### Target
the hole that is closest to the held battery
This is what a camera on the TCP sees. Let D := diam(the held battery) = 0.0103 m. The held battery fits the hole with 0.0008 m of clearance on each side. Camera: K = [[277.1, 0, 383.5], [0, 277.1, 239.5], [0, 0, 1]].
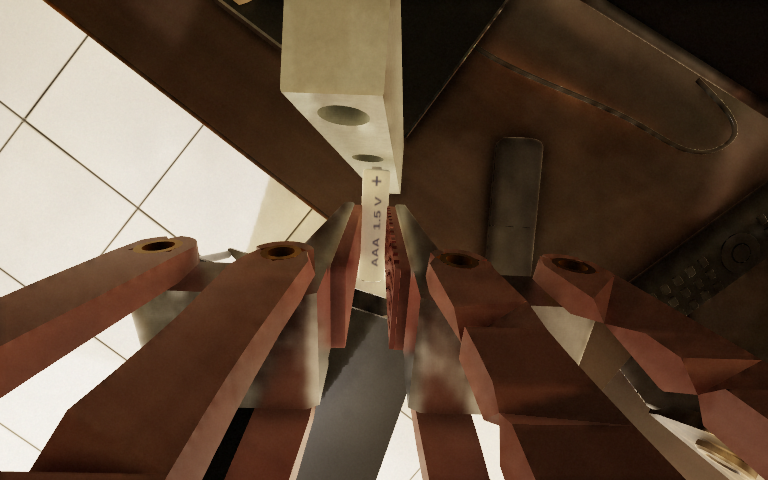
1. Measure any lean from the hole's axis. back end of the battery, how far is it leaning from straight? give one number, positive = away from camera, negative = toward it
+8°
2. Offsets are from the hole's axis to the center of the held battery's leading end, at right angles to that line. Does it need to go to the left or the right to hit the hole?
left
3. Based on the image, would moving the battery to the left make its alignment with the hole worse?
No
